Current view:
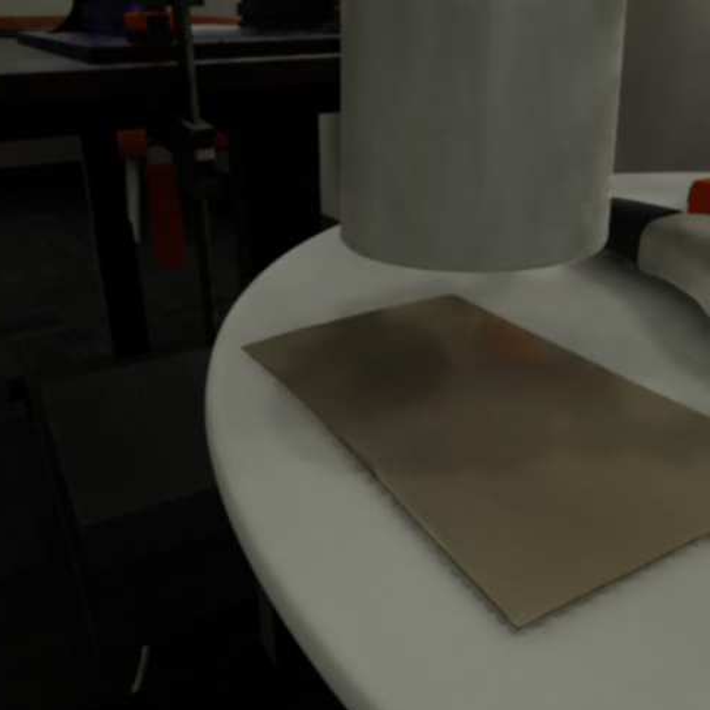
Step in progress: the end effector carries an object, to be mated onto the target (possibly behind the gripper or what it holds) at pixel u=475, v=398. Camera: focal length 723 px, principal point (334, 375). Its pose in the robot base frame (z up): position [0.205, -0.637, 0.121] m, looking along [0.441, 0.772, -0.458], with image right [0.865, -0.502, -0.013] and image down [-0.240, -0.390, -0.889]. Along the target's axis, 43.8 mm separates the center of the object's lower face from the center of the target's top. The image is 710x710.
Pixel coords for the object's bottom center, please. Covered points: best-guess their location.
(468, 237)
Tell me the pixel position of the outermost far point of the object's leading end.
(472, 210)
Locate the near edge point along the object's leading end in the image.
(463, 274)
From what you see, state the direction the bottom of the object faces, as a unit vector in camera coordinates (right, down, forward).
[0.03, 0.91, 0.41]
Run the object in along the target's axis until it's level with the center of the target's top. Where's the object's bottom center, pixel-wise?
(460, 350)
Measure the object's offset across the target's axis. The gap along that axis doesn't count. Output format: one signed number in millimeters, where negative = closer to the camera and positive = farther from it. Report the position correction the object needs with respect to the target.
-37.2
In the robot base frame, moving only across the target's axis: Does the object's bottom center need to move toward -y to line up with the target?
yes
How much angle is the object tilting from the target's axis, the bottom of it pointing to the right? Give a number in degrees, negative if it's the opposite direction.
2
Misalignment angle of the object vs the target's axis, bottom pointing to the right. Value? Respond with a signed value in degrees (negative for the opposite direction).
2
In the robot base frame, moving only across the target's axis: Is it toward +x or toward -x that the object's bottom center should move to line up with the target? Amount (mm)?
19.7 mm -x
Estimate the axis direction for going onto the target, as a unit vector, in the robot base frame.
[0.00, 0.00, -1.00]
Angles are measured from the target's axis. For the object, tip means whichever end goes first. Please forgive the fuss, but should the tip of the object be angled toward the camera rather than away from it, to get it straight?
No
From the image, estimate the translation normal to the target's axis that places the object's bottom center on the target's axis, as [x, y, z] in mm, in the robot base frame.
[-19.7, -32.2, 0.0]
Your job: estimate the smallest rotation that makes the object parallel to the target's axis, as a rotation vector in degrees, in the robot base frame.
[3, 0, 0]
